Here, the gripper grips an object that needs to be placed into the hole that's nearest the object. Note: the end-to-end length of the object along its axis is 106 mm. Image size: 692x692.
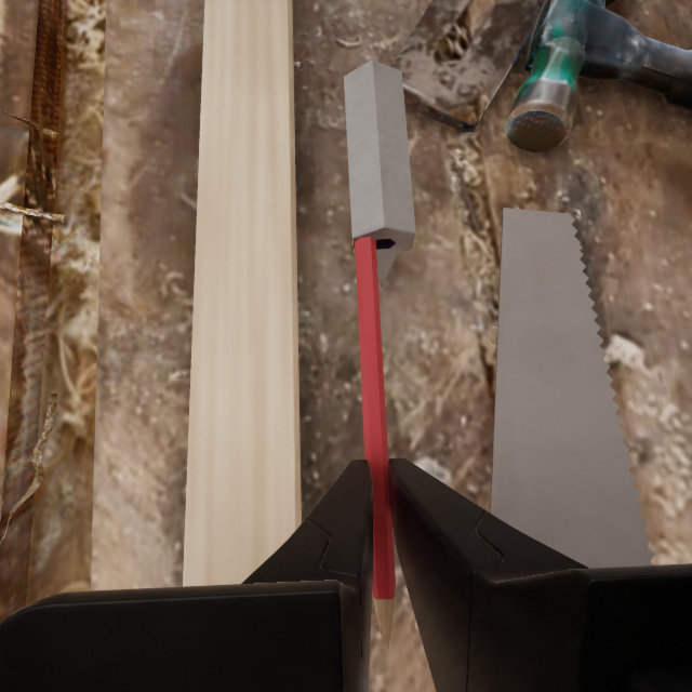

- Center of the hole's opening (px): [383, 244]
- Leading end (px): [365, 241]
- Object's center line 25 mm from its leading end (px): [369, 325]
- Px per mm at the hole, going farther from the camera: 1.4
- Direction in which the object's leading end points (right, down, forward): [-0.04, -0.97, 0.23]
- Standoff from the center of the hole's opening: 2.5 mm
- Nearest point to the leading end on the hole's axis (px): [384, 251]
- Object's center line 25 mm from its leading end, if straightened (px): [370, 325]
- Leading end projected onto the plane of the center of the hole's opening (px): [364, 233]
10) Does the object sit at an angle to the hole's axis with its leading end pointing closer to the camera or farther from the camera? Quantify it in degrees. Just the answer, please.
1° farther
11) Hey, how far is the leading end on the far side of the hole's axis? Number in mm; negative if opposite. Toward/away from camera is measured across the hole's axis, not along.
-7.9
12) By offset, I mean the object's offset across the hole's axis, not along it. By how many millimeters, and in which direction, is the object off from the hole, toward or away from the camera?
7.9 mm toward the camera
